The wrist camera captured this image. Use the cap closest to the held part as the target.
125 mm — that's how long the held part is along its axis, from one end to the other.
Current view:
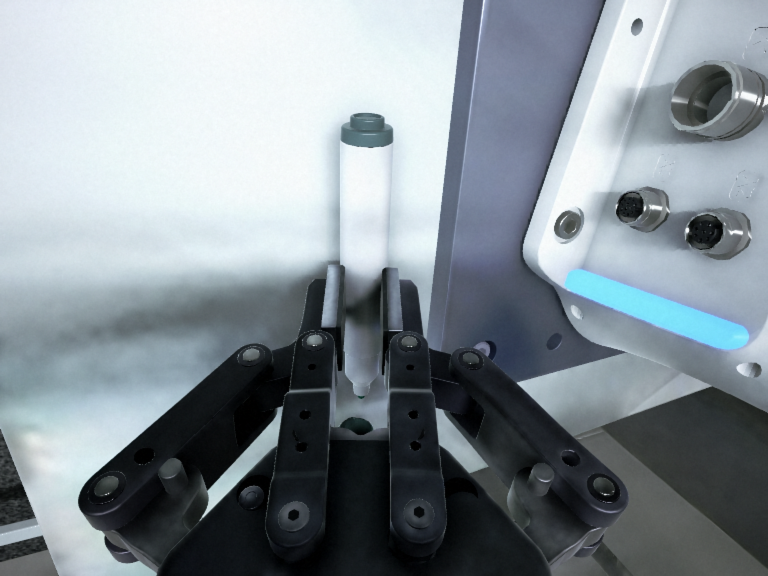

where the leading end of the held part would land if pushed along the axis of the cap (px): [360, 425]
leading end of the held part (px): [361, 397]
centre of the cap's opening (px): [355, 429]
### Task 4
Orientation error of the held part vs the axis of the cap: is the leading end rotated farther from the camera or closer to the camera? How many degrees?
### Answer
farther, 6°
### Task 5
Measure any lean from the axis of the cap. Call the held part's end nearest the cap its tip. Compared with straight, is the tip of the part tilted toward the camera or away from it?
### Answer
The tip is tilted 6° away from the camera.
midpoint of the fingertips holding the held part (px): [363, 284]
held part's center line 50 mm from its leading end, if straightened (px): [362, 301]
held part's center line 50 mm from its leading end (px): [363, 307]
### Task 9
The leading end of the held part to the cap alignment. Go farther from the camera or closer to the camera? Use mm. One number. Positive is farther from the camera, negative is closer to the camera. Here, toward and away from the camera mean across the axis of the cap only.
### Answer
-2.3
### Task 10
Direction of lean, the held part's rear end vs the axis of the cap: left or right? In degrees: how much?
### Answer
0°
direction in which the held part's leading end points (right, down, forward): [-0.04, 0.85, 0.52]
